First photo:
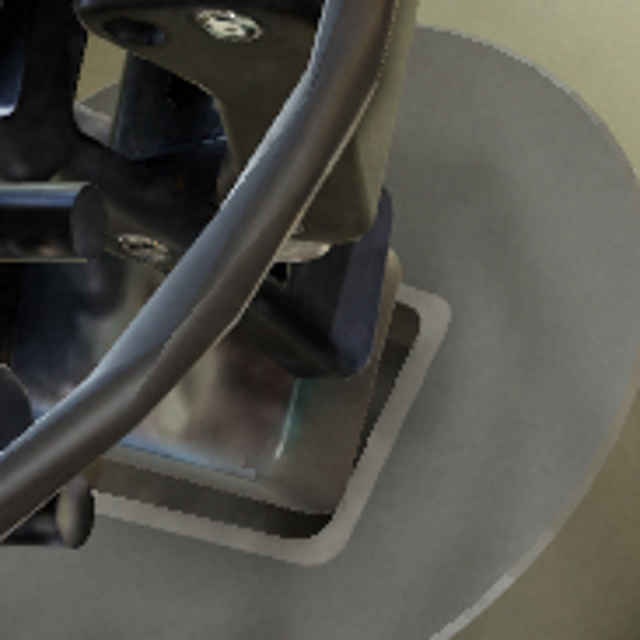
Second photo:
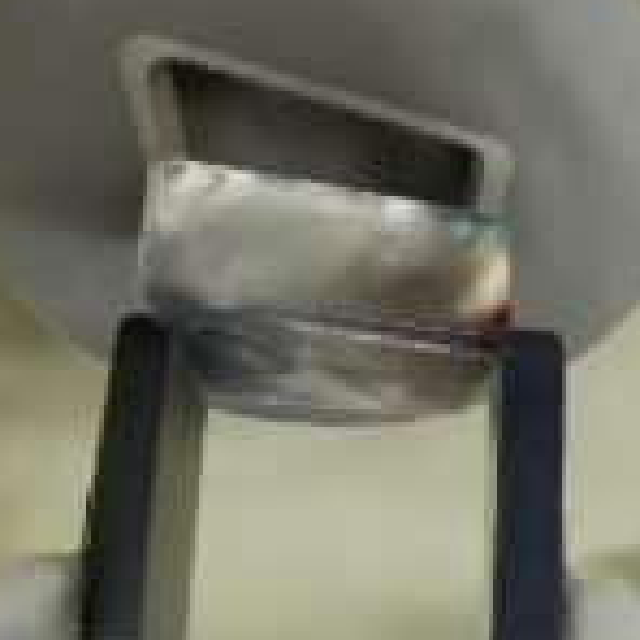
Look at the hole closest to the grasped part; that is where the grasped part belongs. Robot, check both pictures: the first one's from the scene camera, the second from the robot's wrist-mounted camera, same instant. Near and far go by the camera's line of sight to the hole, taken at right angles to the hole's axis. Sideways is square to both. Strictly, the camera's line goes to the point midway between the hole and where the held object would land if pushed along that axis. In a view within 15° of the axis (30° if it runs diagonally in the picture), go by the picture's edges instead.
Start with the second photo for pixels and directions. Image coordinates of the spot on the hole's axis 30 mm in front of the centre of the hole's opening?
(288, 386)
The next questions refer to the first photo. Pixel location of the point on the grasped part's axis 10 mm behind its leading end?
(177, 299)
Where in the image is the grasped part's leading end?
(219, 327)
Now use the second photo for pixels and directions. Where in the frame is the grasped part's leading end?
(329, 242)
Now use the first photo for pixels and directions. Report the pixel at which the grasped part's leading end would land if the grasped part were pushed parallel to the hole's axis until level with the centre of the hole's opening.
(248, 371)
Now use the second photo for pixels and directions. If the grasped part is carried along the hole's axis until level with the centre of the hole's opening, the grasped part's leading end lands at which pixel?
(333, 197)
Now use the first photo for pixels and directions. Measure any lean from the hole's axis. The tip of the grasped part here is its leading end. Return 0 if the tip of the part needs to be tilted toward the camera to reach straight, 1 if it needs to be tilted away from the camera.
0
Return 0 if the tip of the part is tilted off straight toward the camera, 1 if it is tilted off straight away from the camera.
1
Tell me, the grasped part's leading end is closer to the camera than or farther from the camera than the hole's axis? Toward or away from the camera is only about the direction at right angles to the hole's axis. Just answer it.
Closer
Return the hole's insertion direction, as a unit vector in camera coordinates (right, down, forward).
[0.37, 0.56, 0.75]
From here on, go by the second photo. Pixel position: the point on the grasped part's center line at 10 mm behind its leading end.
(326, 319)
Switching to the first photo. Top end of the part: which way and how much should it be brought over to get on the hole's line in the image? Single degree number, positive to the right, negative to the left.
12°
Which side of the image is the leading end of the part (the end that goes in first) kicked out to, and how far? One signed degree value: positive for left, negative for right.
-12°
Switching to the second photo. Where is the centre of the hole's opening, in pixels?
(311, 198)
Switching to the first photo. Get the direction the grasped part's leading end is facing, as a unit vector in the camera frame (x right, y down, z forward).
[0.42, 0.25, 0.87]
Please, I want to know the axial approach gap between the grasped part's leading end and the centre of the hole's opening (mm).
8
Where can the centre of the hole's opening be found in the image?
(224, 372)
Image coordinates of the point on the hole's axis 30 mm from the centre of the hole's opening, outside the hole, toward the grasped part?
(113, 202)
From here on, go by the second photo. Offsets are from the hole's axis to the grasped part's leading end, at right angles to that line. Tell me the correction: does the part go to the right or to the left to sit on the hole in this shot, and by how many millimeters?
To the left, 3 millimeters
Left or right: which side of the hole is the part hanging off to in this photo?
right
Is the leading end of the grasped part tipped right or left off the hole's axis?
Left
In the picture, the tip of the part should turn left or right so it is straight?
right
